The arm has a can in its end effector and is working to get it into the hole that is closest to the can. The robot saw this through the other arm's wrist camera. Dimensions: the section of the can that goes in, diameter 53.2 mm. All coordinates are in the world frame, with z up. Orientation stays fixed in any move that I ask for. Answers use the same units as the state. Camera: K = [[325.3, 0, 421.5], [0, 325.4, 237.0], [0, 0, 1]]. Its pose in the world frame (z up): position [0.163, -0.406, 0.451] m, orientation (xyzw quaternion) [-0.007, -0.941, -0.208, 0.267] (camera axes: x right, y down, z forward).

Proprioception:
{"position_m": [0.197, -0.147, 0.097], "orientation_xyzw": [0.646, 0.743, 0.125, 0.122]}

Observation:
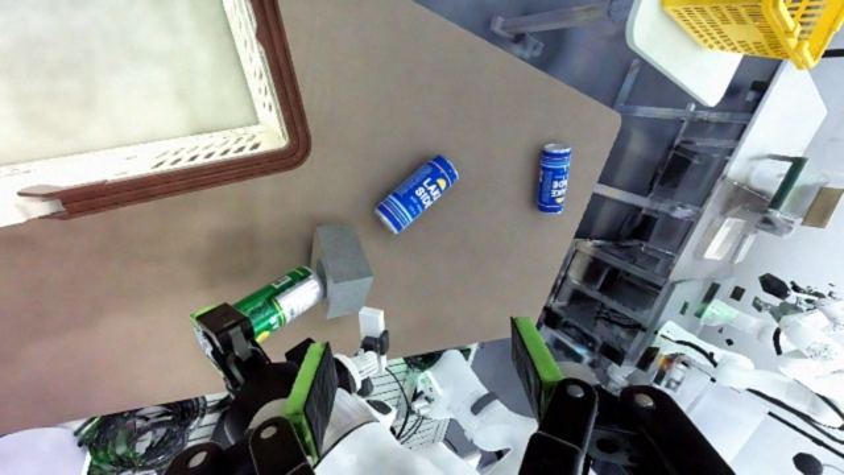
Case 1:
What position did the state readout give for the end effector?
[0.197, -0.147, 0.097]
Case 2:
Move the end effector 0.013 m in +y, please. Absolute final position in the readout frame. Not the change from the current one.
[0.197, -0.134, 0.097]
